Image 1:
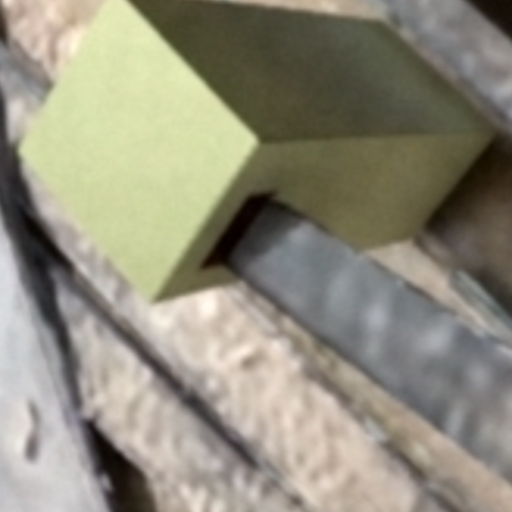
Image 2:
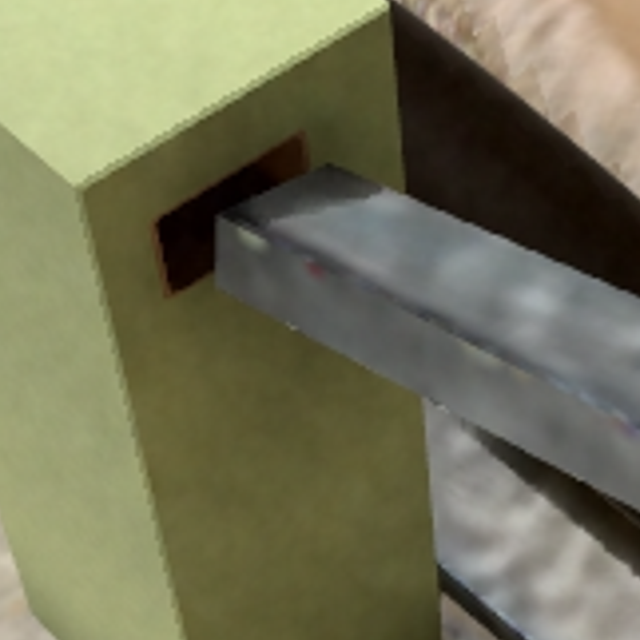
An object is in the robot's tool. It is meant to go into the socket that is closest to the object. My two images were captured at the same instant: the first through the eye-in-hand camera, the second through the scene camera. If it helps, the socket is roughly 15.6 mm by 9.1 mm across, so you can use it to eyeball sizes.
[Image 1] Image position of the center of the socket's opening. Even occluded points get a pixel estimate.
[238, 230]

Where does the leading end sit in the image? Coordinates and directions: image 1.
[253, 232]

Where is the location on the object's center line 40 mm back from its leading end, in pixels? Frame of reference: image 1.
[446, 366]

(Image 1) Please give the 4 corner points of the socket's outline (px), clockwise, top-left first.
[247, 196], [278, 191], [229, 262], [197, 269]

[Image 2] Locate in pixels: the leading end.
[266, 221]

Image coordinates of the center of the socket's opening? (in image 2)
[235, 215]

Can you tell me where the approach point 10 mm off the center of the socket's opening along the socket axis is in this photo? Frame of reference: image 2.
[307, 274]

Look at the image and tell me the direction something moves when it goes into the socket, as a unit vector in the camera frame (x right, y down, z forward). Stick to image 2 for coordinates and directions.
[-0.67, -0.57, 0.47]

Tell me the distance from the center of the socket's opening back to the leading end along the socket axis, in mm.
2.3 mm

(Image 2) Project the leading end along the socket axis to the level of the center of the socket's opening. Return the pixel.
[250, 208]

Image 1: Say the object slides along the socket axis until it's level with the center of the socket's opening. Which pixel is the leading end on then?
[244, 222]

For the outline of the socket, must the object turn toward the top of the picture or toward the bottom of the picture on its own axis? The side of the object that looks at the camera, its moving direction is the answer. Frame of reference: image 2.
Down

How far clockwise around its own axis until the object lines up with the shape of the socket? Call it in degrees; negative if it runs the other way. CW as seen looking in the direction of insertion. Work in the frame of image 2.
-14

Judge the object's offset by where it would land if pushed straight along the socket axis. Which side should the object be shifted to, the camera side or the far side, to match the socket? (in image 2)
The camera side, 1.0 mm.

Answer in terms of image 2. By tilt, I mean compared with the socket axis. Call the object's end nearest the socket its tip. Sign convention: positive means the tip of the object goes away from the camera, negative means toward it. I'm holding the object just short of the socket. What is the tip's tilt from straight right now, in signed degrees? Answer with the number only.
-4

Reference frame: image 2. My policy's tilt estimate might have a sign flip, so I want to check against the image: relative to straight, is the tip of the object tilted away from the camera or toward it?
The tip is tilted toward the camera.

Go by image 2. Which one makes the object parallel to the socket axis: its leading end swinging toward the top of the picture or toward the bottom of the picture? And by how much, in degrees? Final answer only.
Up, 11 deg

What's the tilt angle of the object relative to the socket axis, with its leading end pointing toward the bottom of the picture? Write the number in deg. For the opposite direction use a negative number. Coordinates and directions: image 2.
11

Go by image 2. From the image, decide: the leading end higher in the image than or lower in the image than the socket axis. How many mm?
Higher, 1.3 mm
